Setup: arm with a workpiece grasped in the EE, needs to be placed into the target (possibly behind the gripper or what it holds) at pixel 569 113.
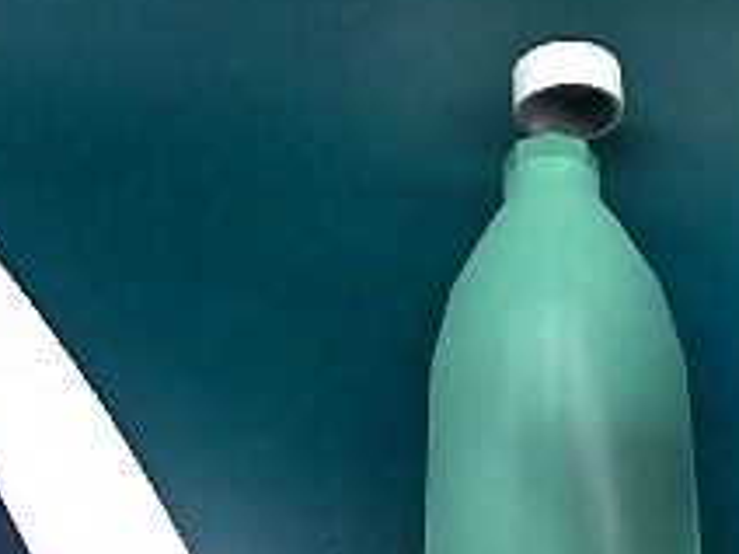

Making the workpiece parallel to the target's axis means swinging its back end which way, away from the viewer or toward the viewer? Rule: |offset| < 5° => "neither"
away

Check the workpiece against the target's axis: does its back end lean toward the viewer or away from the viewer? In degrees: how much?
9° toward

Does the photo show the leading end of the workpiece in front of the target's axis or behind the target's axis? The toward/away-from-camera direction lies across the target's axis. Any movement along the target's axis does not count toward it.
in front

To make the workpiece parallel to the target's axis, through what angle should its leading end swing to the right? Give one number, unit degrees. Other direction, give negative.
0
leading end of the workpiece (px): x=550, y=162
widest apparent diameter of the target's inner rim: 94 px
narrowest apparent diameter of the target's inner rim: 50 px
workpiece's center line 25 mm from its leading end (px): x=553, y=238
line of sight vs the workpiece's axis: 51°
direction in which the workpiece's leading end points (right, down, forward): [0.02, -0.88, 0.47]
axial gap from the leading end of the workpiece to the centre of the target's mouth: 18.4 mm
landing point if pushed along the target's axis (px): x=548, y=105
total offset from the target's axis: 7.5 mm
